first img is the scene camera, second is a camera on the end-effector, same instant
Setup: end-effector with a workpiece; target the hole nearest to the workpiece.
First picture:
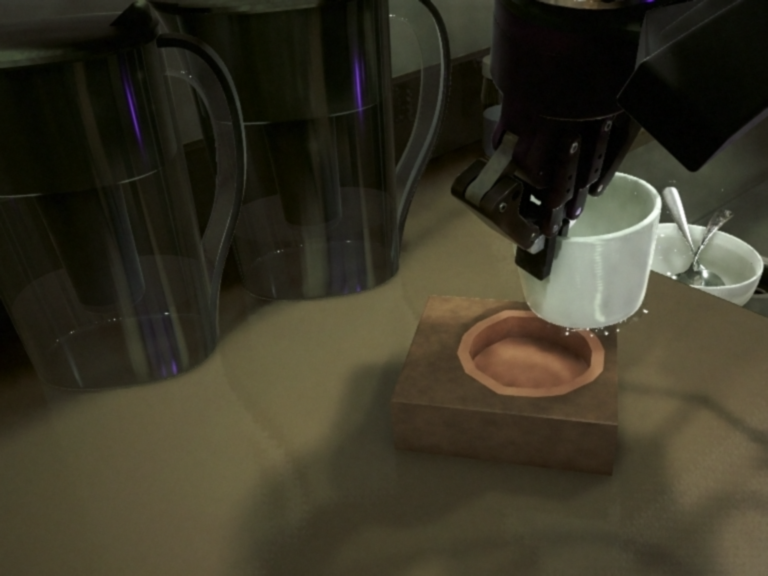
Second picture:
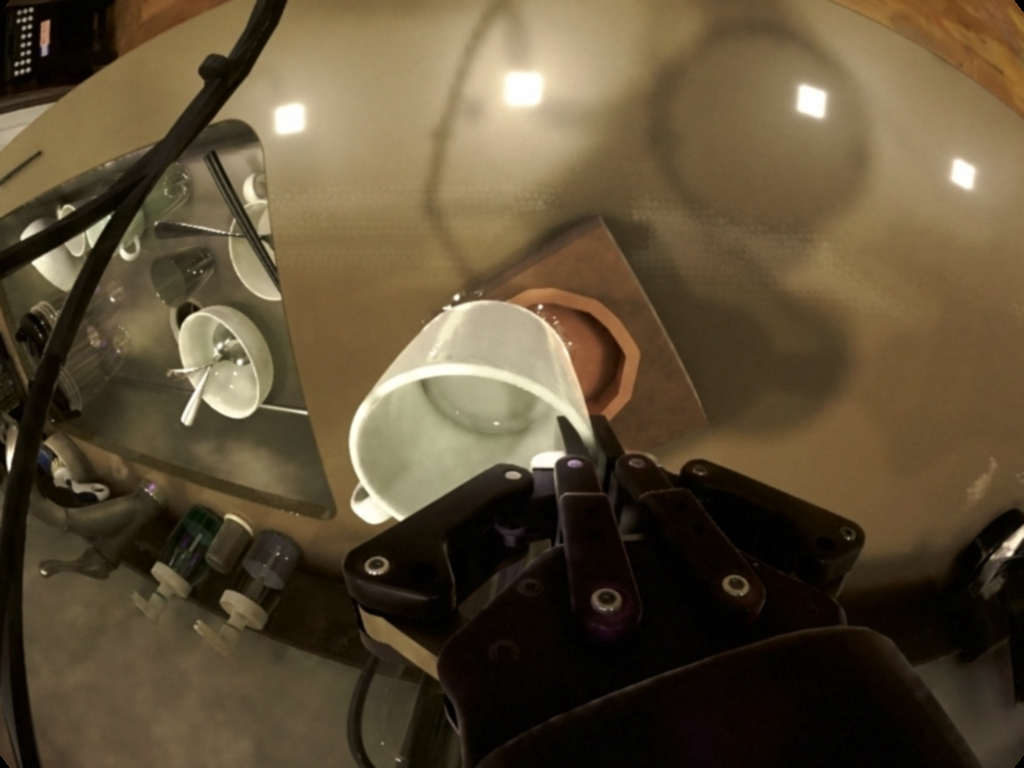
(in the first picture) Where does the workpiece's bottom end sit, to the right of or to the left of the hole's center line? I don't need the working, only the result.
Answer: right
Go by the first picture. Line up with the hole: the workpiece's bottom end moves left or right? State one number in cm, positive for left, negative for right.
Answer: 3.26
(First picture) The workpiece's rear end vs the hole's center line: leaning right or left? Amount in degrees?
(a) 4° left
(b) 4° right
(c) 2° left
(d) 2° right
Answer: a
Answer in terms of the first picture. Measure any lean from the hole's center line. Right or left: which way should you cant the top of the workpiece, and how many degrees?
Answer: Right, 4 degrees
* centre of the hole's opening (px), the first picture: (529, 350)
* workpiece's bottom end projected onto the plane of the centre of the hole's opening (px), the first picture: (579, 344)
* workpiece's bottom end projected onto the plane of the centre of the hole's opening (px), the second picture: (504, 336)
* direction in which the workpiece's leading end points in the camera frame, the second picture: [0.07, -0.56, 0.83]
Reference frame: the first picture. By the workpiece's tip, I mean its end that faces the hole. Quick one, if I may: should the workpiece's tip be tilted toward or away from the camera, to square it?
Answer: Toward
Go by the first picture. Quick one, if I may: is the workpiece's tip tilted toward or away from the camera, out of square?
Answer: Away
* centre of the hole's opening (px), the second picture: (553, 371)
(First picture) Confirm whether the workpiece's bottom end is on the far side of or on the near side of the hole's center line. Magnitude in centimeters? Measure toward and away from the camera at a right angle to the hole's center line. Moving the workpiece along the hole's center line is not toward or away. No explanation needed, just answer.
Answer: 1.03 cm to the far side
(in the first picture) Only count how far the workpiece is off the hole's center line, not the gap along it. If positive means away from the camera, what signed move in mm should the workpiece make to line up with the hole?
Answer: -10.3 mm
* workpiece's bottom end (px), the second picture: (492, 368)
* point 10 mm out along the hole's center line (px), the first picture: (529, 338)
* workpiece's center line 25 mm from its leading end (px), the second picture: (486, 399)
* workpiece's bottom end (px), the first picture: (582, 299)
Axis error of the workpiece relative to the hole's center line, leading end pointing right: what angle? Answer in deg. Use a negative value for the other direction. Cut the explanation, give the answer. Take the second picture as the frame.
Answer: -4
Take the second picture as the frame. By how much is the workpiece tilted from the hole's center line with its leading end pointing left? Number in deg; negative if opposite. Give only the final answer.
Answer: 4
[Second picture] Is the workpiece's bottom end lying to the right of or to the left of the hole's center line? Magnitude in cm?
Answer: 3.07 cm left
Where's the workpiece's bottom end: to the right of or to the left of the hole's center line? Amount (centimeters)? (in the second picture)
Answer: 3.07 cm left
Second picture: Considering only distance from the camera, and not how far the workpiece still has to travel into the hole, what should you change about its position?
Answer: Move it farther from the camera
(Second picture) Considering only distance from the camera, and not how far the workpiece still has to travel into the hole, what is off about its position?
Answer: It is too close to the camera
